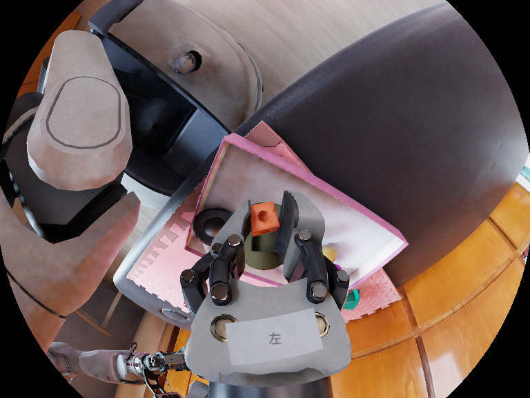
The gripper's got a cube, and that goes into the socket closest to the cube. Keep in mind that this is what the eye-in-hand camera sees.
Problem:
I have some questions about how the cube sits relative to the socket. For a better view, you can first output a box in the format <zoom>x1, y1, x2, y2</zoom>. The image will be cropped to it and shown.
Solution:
<zoom>210, 190, 310, 290</zoom>
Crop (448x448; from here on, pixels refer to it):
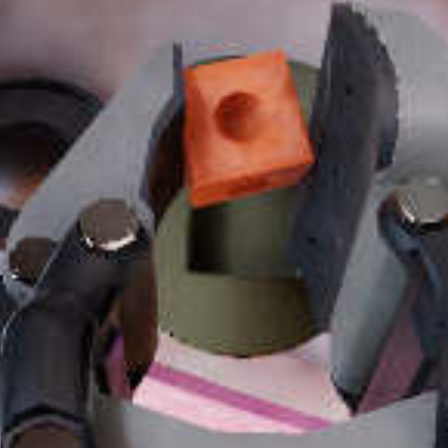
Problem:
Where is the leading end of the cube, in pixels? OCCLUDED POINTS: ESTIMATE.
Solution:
(231, 145)
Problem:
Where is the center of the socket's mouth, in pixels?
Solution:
(244, 219)
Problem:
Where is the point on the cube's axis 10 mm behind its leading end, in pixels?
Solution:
(236, 131)
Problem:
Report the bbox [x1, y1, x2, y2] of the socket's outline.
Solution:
[183, 161, 302, 277]
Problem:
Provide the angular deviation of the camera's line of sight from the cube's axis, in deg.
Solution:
14.3
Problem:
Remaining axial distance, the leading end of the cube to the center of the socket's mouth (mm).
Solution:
Unclear when looking along the axis: roughly 8 to 26 mm. A look from the side would help.
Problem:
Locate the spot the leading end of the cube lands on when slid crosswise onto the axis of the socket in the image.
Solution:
(243, 198)
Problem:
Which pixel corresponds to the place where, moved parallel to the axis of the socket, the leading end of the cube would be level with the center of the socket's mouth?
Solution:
(233, 171)
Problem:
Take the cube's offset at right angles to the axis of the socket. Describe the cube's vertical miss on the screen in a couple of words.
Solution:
Too far up
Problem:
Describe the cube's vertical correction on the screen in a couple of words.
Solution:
Move it down
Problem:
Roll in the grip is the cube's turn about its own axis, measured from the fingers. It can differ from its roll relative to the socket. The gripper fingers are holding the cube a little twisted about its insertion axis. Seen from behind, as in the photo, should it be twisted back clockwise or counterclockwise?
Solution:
Clockwise
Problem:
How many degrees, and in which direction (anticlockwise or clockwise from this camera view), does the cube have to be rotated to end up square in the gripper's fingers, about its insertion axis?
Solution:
14.5°, clockwise
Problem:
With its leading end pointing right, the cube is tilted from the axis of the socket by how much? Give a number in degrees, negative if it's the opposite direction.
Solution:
-5.8
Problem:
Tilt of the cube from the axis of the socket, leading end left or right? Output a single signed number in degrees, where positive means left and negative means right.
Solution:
5.8
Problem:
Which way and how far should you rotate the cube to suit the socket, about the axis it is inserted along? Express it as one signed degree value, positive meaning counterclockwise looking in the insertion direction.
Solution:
-16.8°
